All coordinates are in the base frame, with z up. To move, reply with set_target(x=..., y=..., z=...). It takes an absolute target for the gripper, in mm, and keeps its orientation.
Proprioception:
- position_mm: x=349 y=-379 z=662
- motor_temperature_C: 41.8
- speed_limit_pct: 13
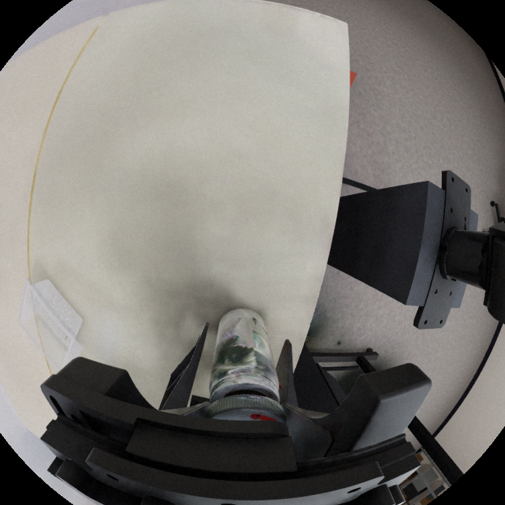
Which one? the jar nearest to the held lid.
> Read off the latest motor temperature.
41.8 C
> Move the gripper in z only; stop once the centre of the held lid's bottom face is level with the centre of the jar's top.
set_target(x=349, y=-379, z=659)
